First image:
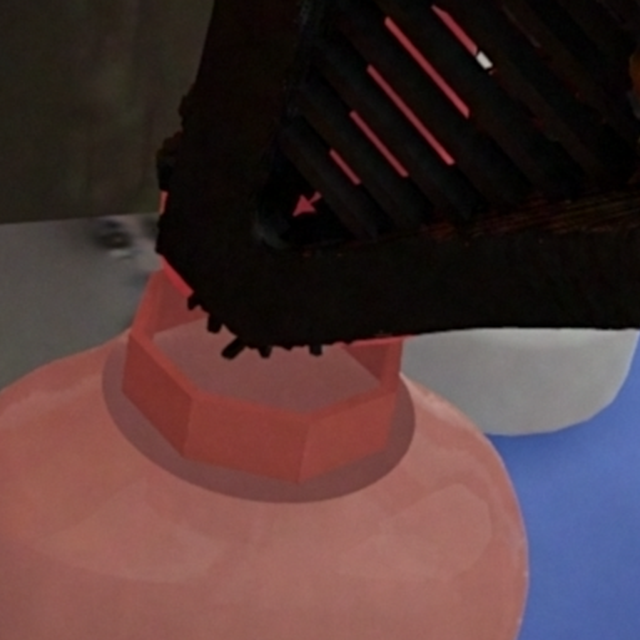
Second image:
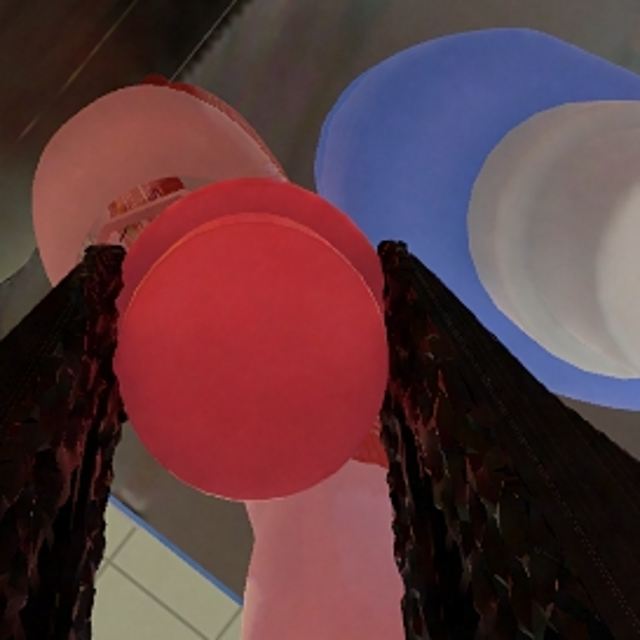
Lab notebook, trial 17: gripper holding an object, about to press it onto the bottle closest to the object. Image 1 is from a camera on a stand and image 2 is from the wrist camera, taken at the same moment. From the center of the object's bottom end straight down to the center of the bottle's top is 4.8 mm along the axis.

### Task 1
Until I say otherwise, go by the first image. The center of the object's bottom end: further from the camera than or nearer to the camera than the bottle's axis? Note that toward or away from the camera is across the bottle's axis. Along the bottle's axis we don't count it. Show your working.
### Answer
The first image: leading end at (322, 251), bottle at (269, 329)
The second image: leading end at (251, 310), bottle at (178, 301)
Let g be the gap along the axis, d the offset away from the first image's camera, and s the offset to the right in the first image
s ≈ 4.0 mm
In the first image it looks 9.5 mm out along the axis: 0.81 g + 0.58 d - 0.01 s = 9.5
In the second image it looks -1.9 mm out along the axis: 0.27 g - 0.63 d + 0.73 s = -1.9
Solving: g = 4.8 mm, d = 9.7 mm
Final answer: further
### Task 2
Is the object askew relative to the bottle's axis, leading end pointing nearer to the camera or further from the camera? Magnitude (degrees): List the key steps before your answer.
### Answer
If it were straight, the object would be seen about 57° from end-on
It's seen about 59° from end-on
Its back end leans 59 - 57 = 2° further from the camera, so its leading end points nearer to the camera
Final answer: 2° nearer
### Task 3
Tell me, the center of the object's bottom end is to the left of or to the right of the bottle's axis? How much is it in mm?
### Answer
4.0 mm right
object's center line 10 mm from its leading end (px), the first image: (329, 171)
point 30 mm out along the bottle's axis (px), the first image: (314, 83)
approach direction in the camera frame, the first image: [-0.13, 0.88, 0.45]
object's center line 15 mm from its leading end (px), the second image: (252, 334)
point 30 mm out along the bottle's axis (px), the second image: (152, 380)
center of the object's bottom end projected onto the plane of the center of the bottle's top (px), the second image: (251, 300)
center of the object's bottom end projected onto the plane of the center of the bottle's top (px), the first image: (315, 286)
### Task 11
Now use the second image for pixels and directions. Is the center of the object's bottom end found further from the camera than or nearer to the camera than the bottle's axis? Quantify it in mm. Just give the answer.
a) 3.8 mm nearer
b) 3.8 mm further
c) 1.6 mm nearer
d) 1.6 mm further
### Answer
c
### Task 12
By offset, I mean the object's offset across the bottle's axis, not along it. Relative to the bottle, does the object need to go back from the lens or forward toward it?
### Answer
Back from the lens, 1.6 mm.
